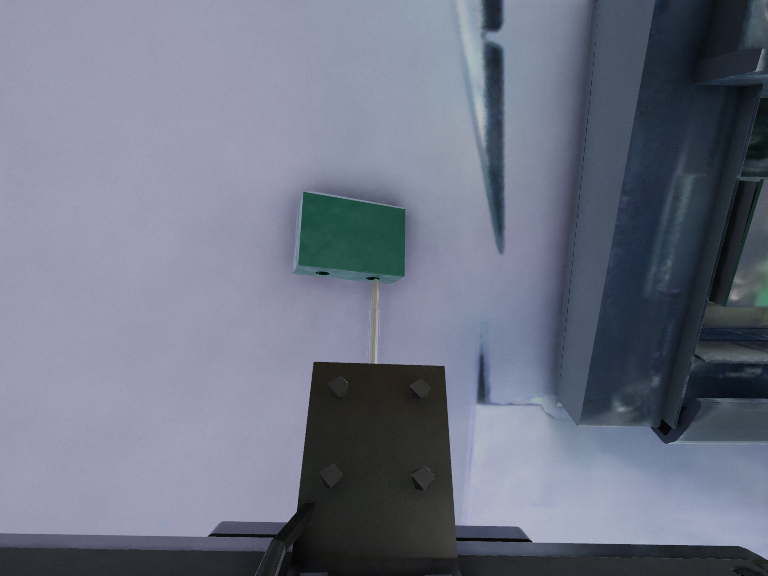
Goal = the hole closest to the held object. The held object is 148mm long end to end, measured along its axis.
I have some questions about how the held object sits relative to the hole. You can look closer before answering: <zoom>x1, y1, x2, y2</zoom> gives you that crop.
<zoom>340, 260, 440, 360</zoom>
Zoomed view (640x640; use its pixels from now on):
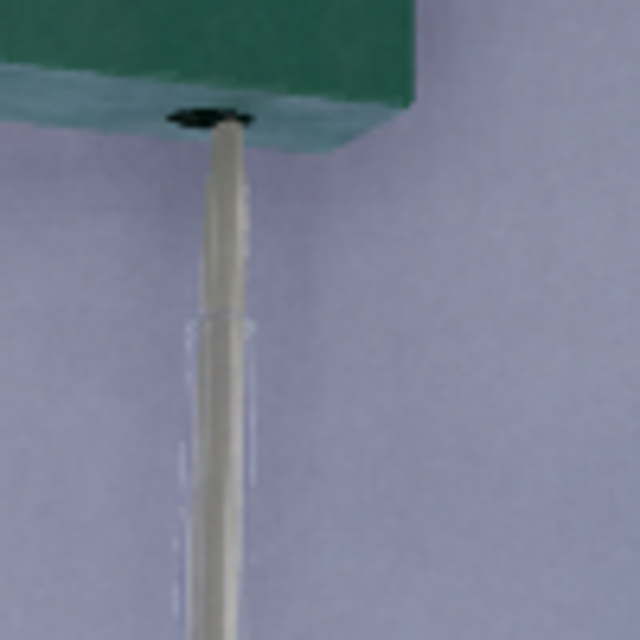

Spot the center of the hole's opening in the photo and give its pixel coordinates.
(211, 119)

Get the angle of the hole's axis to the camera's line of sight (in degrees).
76°

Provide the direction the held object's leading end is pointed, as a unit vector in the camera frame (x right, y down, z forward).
[0.02, -0.91, 0.42]

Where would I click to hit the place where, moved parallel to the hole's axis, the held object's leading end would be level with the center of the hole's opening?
(228, 113)

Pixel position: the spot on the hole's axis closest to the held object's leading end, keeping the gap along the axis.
(210, 132)

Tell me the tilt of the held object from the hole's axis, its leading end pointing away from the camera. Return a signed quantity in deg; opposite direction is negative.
13

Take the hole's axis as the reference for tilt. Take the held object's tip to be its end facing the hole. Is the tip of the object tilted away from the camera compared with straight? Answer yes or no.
yes
